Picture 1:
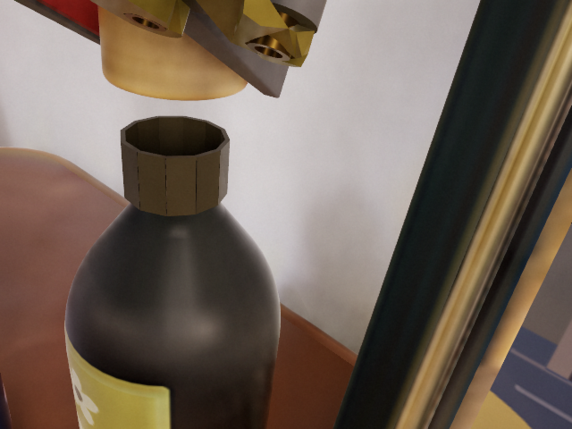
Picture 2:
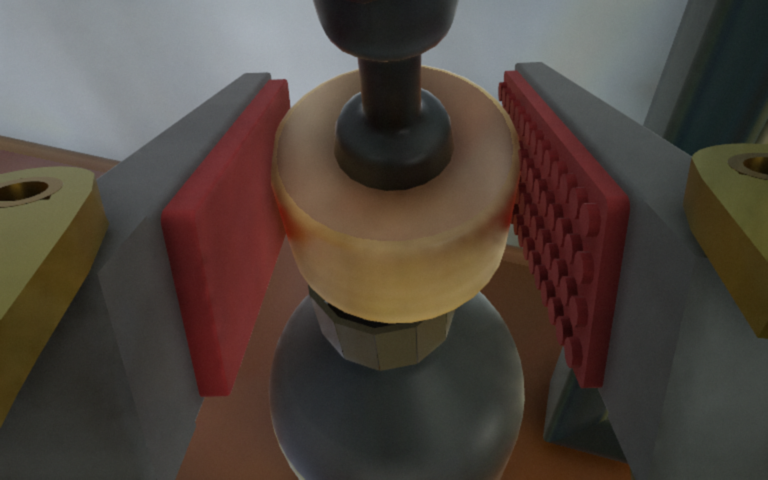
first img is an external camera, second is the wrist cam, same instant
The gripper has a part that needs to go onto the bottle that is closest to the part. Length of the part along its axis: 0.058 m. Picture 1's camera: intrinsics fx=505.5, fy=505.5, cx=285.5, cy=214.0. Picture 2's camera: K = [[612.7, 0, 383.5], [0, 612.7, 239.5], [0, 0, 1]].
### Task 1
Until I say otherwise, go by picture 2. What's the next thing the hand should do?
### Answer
Shift the part 0.39 cm left and 0.52 cm farther from the camera. Then guide it straight on.
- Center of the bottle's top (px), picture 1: (175, 135)
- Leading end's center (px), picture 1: (177, 78)
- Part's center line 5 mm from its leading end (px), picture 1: (177, 59)
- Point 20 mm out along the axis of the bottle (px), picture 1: (174, 66)
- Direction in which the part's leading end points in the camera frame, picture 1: [-0.12, 0.85, 0.51]
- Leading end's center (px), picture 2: (398, 230)
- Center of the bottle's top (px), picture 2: (380, 263)
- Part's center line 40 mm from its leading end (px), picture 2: (388, 42)
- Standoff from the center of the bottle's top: 1.88 cm
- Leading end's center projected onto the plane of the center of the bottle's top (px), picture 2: (401, 283)
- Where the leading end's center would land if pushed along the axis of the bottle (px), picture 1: (177, 144)
